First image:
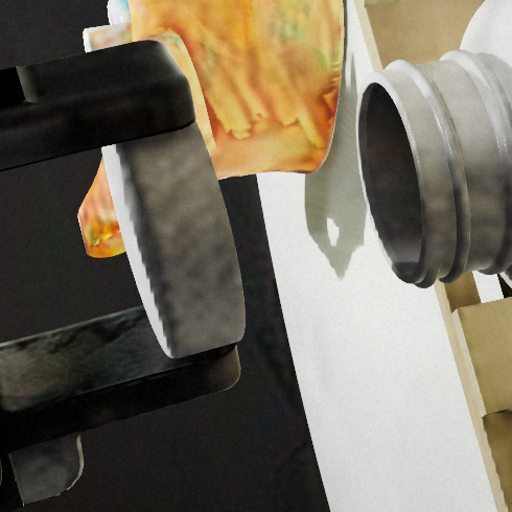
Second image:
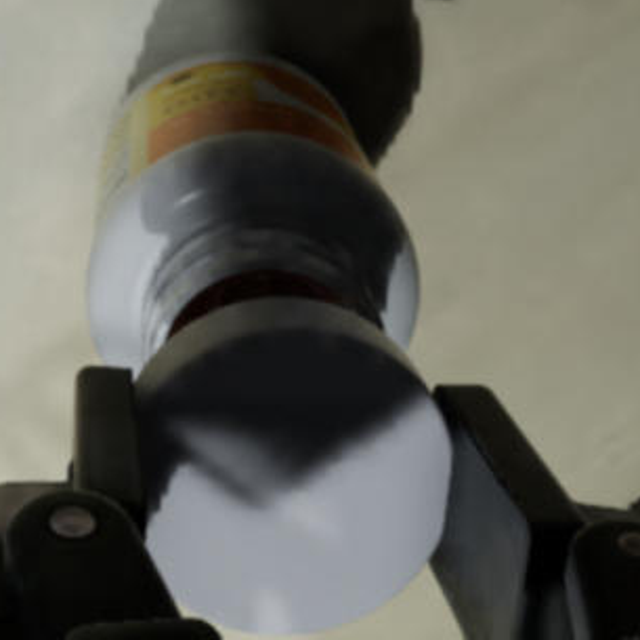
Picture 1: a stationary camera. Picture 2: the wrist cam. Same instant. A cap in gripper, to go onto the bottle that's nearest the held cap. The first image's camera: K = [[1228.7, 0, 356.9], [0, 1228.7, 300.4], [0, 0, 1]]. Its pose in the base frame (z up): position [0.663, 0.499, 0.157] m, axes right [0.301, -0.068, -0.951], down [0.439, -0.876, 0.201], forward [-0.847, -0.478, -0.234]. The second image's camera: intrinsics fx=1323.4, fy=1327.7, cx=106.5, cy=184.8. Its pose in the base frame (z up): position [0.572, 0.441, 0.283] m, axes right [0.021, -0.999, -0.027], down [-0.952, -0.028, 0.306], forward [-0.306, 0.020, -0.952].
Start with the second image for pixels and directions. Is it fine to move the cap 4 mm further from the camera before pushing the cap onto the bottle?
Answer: No. Swing the cap's rear end 3.5 degrees to the left and 2.6 degrees further from the camera, pivoting on its leading end. Then make that move, and slide it straight on.
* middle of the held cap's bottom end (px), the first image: (203, 214)
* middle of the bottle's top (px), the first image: (387, 179)
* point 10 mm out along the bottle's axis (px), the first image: (329, 190)
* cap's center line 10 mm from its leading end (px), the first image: (140, 230)
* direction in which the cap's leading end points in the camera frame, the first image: [0.93, -0.27, 0.26]
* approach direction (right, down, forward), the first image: [0.95, -0.20, 0.23]
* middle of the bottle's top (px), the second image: (266, 368)
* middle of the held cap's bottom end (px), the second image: (275, 447)
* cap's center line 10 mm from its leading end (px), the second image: (287, 484)
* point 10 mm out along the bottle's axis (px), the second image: (272, 398)
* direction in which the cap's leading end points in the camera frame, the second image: [-0.02, -0.25, 0.97]
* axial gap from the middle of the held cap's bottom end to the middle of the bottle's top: 31 mm
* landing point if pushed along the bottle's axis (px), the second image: (255, 344)
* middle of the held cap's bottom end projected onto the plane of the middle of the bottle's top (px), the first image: (394, 178)
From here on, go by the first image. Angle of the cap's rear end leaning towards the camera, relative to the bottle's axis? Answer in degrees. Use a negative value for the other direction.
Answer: 1.9
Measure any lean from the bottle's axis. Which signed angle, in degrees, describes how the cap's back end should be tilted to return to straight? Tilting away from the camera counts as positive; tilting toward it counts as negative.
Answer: +1.9°
